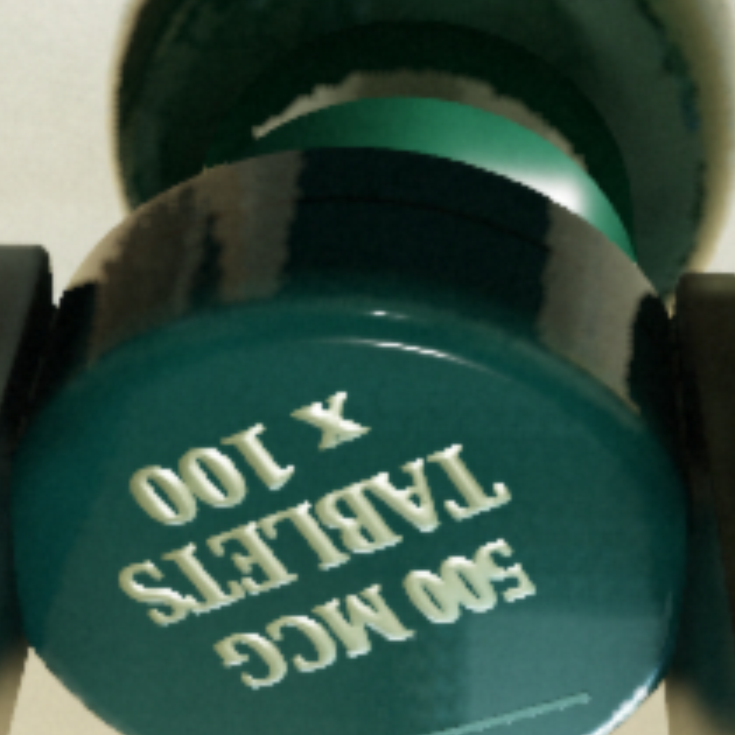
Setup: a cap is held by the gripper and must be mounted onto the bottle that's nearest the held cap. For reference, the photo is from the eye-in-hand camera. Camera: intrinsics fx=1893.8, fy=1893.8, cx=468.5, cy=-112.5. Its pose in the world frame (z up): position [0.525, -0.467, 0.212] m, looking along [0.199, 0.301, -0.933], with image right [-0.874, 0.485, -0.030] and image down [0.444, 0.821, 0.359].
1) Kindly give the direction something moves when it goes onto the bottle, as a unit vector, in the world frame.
[0.00, 0.00, -1.00]
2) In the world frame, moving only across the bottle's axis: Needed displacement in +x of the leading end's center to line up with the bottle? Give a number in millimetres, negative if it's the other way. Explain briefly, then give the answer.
Move right ≈ 1.7 mm, along [-0.81, 0.58, 0.00]
Move away from the camera ≈ -2.5 mm, along [0.58, 0.81, 0.00]
x: 1.7 × -0.81 + -2.5 × 0.58 = -2.8 mm
Answer: -2.8
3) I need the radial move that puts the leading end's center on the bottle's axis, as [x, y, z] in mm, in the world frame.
[-2.9, -1.0, 0.0]
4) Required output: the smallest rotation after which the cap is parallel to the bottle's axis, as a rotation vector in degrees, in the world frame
[6, -4, 0]
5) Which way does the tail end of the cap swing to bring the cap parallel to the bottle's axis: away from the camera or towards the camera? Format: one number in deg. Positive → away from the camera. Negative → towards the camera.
-7
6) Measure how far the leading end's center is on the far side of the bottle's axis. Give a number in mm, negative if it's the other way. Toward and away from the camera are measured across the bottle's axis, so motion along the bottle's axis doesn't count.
2.5
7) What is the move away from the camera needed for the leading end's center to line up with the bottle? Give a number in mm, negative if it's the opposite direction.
-2.5
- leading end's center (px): (367, 403)
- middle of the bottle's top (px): (406, 305)
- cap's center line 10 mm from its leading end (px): (353, 529)
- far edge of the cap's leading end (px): (340, 625)
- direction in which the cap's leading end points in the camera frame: [0.03, -0.48, 0.88]
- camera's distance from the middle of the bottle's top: 12.6 cm
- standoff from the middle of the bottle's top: 7.3 mm
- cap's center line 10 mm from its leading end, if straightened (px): (352, 511)
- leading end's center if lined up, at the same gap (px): (398, 372)
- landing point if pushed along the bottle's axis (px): (376, 335)
